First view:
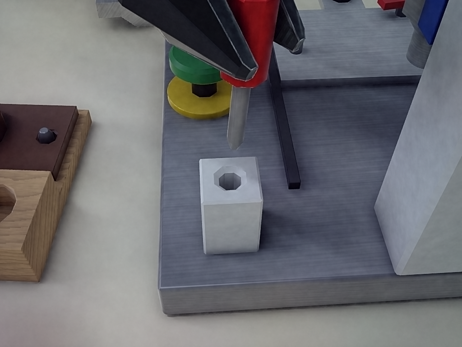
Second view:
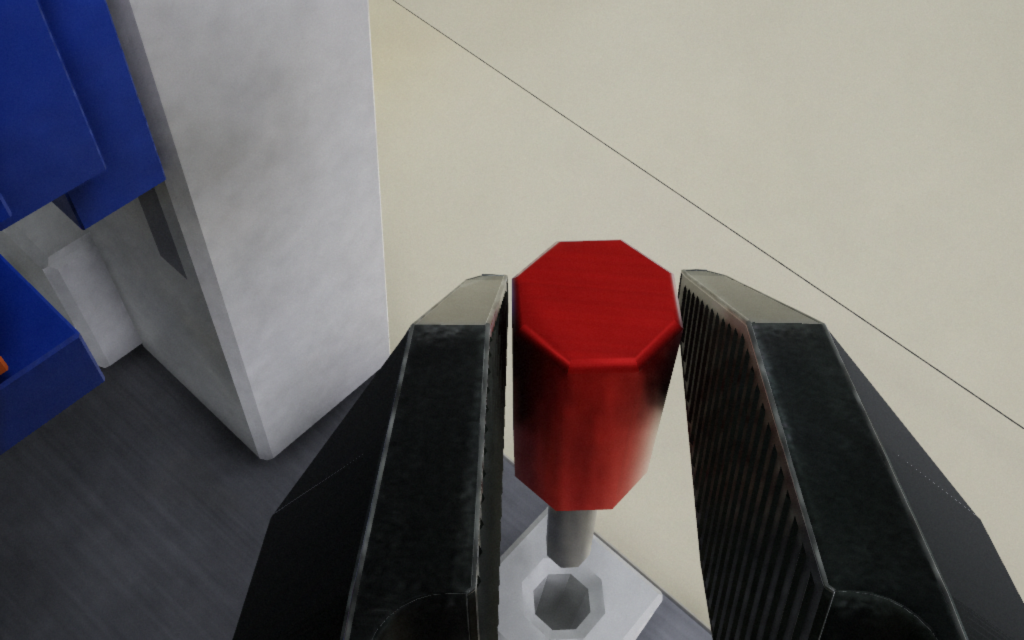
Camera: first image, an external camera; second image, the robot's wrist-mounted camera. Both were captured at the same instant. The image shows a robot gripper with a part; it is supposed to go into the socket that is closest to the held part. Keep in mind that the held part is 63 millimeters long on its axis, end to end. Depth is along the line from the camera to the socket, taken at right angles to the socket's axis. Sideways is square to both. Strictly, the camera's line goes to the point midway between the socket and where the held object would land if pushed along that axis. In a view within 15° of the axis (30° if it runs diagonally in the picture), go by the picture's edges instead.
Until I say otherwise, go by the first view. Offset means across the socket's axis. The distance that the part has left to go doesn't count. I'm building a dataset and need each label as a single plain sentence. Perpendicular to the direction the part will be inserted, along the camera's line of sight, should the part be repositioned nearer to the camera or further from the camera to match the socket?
It should be repositioned nearer to the camera.

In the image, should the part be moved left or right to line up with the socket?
Left

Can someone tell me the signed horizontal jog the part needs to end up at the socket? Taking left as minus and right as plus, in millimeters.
-1.3 mm

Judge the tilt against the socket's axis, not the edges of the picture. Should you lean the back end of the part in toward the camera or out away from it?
toward

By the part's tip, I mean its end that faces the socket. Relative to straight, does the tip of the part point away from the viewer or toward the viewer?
toward

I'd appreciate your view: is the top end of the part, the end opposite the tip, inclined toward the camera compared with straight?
No

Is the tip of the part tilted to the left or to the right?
The tip is tilted to the left.
